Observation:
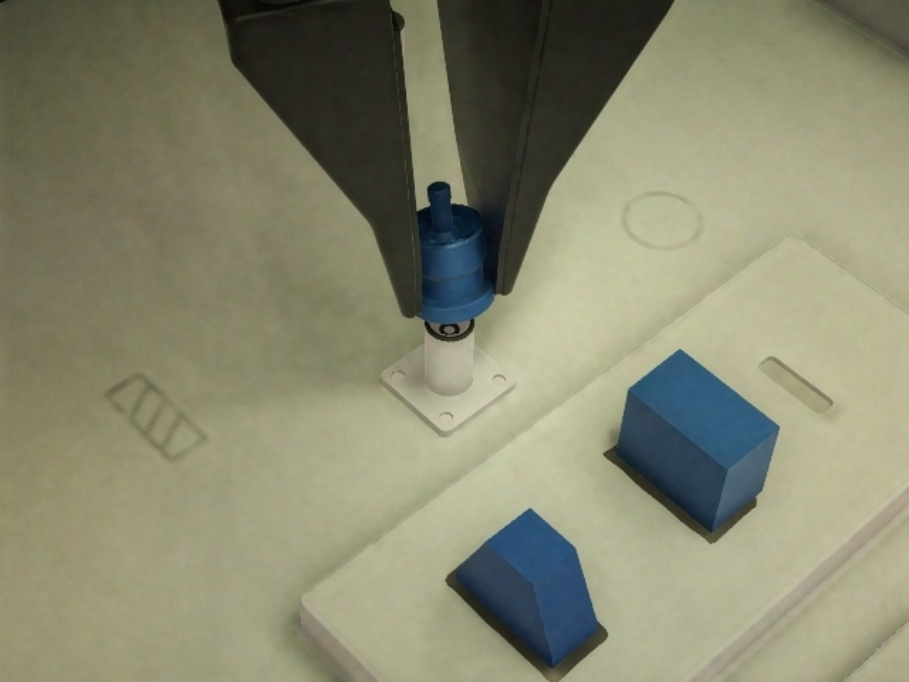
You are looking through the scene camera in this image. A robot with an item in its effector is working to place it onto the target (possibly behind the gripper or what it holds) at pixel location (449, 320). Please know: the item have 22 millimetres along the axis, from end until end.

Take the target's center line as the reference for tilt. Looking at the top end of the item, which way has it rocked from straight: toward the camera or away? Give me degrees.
Away from the camera, 13°
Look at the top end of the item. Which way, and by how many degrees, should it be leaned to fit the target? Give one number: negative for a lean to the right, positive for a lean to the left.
-7°
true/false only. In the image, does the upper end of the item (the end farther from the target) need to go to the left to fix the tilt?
false
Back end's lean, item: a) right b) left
b
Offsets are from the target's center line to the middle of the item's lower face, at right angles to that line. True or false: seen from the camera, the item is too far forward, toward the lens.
False
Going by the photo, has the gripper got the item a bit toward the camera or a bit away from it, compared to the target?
A bit away from the camera, 2 mm.
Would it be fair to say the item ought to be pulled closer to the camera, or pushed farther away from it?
pulled
